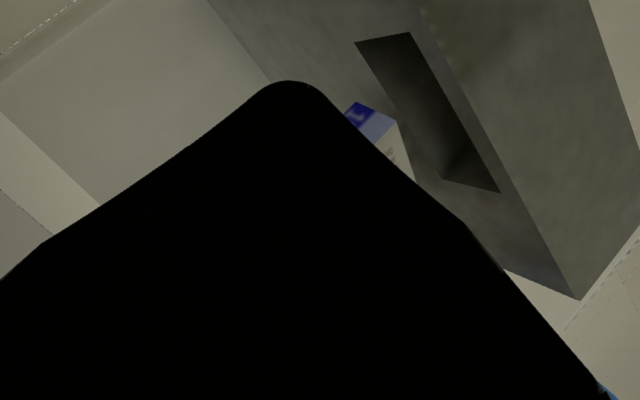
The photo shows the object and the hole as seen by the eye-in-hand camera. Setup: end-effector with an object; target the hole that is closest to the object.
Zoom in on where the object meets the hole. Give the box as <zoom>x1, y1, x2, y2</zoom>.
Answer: <zoom>290, 0, 600, 310</zoom>
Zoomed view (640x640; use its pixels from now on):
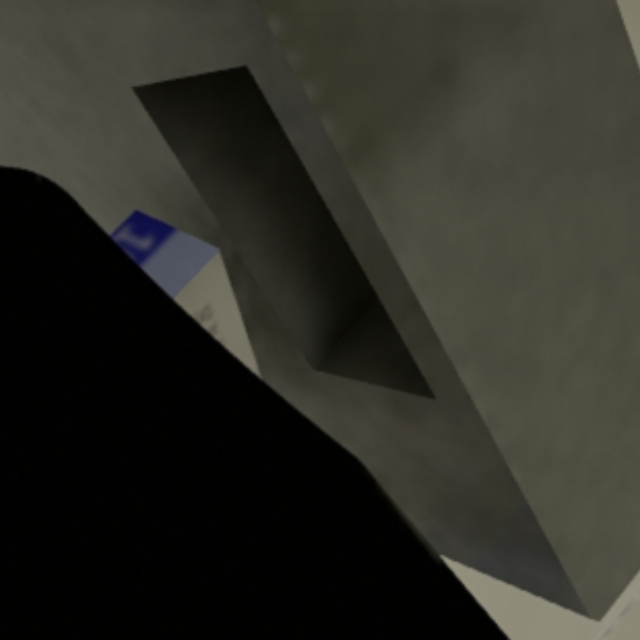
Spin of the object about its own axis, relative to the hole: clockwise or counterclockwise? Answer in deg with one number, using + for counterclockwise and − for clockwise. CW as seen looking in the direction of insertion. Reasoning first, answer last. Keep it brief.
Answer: Across its leading end, its midline runs from [176, 307] to [254, 350]
Matched to the hole, that would run from [184, 321] to [247, 335]
So it's rolled about 23° clockwise
Final answer: -23
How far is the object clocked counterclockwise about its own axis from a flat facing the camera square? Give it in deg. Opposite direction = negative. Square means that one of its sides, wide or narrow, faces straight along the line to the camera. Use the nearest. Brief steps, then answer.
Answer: Across its leading end, its midline runs from [176, 307] to [254, 350]
Square to the camera, that would run from [175, 292] to [253, 364]
So it's rolled about 36° counterclockwise
Final answer: 36
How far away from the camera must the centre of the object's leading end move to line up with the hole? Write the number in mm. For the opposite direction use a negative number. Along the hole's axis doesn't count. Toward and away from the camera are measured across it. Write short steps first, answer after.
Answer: Leading end at [214, 328], hole at [285, 245]
Gap along the axis ≈ 4.2 mm
Pushed straight in, it lands at [240, 300]
Its miss has a component of 70.9 px farther from the camera
Scale that way ≈ 4.49 px/mm
Offset = 70.9 / 4.49 = 15.8 mm
Final answer: -15.8
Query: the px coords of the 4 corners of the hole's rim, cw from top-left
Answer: [131, 87], [246, 65], [437, 400], [312, 369]
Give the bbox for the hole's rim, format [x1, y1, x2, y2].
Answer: [131, 65, 437, 400]
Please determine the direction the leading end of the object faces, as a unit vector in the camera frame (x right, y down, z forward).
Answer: [0.69, -0.70, 0.18]
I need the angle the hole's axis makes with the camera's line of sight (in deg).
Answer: 63
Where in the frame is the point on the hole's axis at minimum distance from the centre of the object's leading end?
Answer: [255, 277]
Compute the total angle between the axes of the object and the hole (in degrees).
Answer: 0
